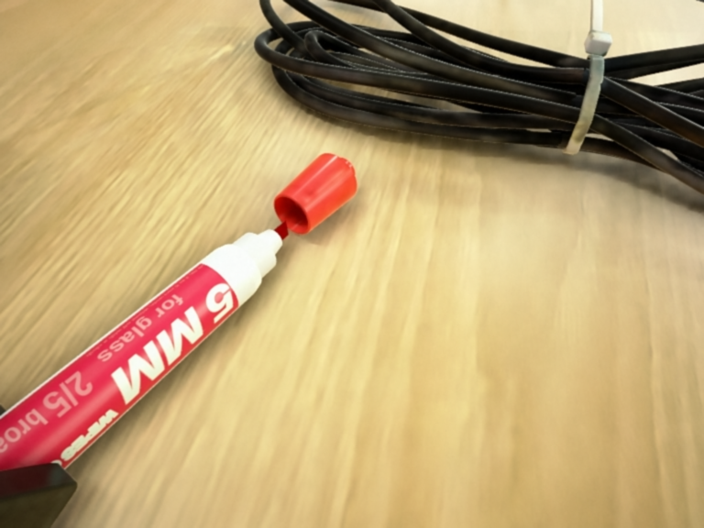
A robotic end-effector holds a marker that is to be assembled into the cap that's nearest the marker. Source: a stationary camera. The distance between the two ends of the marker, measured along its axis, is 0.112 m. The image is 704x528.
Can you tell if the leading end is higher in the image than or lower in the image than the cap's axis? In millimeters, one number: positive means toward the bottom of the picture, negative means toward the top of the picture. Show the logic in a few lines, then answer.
Leading end at (286, 224), cap at (291, 214)
Gap along the axis ≈ 2.5 mm
Pushed straight in, it lands at (291, 220)
Its miss has a component of 4.1 px toward the bottom of the picture
Scale that way ≈ 3.24 px/mm
Offset = 4.1 / 3.24 = 1.3 mm
Final answer: +1.3

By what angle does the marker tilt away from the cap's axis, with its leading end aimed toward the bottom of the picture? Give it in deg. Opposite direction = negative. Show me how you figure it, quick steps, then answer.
Leading end at (286, 224)
50 mm back along its center line: (159, 331)
If it were straight, that would be at (159, 333)
The difference has a component of 1.1 px toward the top of the picture
At about 3.98 px/mm, that's 1.1 / 3.98 = 0.3 mm
Its rear end leans asin(0.3 / 50) = 0° that way
Final answer: 0

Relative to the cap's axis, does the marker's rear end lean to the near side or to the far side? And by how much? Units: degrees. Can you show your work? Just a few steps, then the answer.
If it were straight, the marker would be seen about 58° from end-on
It's seen about 57° from end-on
Its rear end leans 58 - 57 = 1° to the near side, so its leading end points to the far side
Final answer: 1° to the near side

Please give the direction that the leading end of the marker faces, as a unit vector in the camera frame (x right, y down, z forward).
[0.57, -0.59, 0.57]

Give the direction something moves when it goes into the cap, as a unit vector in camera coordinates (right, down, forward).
[0.57, -0.60, 0.56]

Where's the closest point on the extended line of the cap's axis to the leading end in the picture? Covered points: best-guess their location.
(286, 219)
